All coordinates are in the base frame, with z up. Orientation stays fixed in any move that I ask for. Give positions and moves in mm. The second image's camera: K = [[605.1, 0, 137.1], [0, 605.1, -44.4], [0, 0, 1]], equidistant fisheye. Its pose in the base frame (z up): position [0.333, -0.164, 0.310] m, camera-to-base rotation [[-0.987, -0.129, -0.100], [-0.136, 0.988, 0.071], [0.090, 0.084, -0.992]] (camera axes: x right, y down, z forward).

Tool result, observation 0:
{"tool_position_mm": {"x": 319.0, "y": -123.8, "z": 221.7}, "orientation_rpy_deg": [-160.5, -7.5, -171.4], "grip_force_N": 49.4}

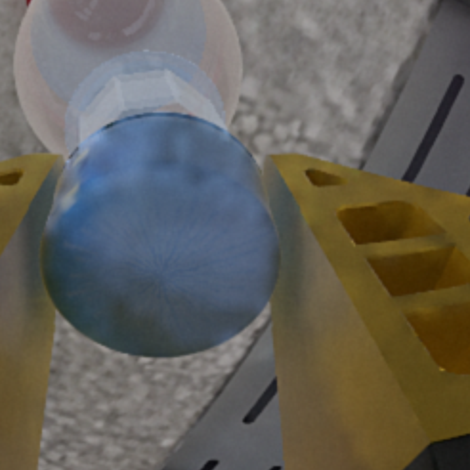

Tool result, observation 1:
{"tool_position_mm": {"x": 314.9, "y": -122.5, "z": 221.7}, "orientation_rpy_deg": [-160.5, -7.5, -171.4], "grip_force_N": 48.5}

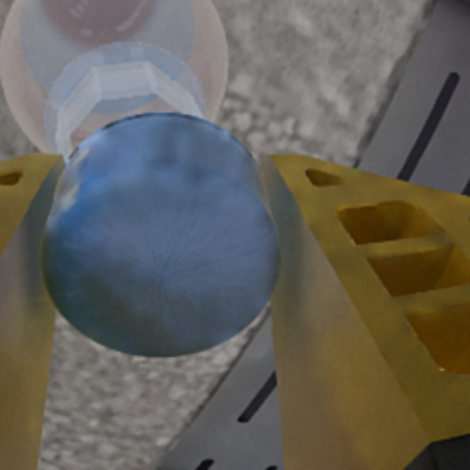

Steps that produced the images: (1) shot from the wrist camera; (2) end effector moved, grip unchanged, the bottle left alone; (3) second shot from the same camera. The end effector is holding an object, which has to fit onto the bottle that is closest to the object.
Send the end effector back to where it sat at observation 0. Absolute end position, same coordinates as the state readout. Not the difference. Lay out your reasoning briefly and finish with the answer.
Now at {"x": 314.9, "y": -122.5, "z": 221.7}
Move by {"x": 4.1, "y": -1.3, "z": 0.0}
x: 314.9 + 4.1 = 319.0
y: -122.5 - 1.3 = -123.8
z: 221.7 + 0.0 = 221.7
Final answer: {"x": 319.0, "y": -123.8, "z": 221.7}
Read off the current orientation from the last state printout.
[-160.5, -7.5, -171.4]
